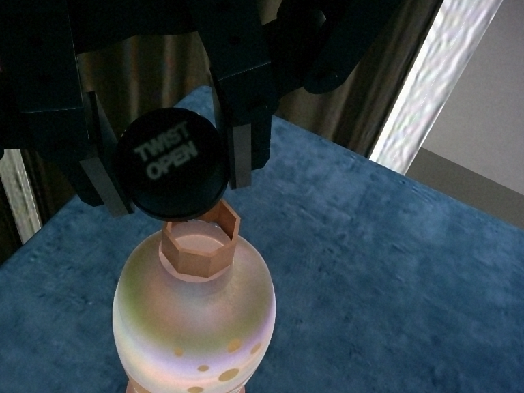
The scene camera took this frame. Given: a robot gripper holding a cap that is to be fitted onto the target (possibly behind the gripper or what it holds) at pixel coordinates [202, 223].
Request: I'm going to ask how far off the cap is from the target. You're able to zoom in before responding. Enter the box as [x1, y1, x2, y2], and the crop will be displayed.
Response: [80, 90, 270, 280]
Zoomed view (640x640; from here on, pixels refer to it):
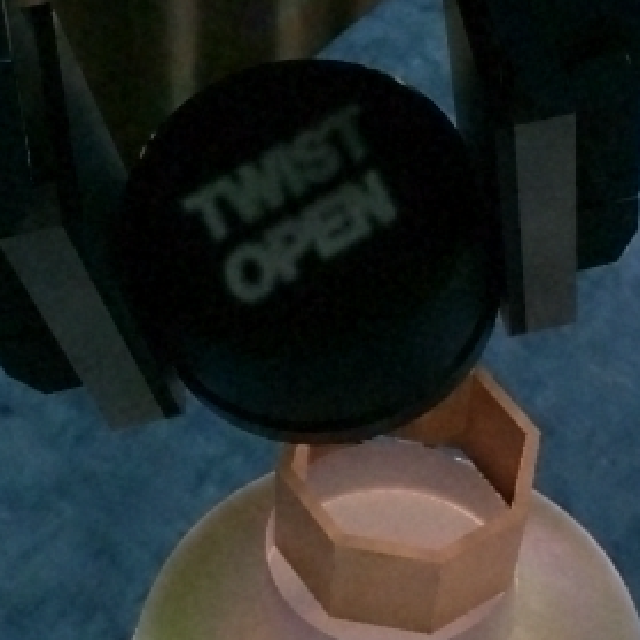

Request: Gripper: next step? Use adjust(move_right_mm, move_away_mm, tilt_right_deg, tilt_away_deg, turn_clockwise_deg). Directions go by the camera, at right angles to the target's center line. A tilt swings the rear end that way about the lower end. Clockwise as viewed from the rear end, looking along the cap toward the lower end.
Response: adjust(9.5, -5.7, 9, 14, 0)
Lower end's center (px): (329, 288)
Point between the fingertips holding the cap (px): (323, 263)
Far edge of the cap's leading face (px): (339, 144)
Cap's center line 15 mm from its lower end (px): (306, 207)
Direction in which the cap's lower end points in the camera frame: [-0.01, 0.44, 0.90]
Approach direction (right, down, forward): [-0.17, 0.63, 0.76]
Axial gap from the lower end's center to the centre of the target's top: 17 mm
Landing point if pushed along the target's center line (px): (322, 397)
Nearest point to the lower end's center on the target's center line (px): (425, 343)
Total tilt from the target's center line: 16°
